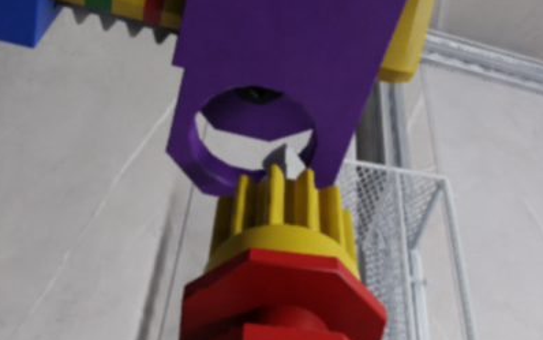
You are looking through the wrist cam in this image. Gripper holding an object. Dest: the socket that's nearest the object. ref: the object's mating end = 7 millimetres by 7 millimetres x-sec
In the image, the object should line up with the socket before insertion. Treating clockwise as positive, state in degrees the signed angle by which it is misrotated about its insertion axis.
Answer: +6.0°
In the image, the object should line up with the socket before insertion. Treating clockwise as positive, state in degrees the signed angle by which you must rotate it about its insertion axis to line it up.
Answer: -6.0°
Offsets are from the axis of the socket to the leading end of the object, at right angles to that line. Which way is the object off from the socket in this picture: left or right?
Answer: right
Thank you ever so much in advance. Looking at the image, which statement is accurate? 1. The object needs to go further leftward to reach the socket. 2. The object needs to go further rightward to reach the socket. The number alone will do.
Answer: 1
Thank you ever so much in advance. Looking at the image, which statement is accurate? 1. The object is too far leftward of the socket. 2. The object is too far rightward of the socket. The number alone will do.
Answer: 2
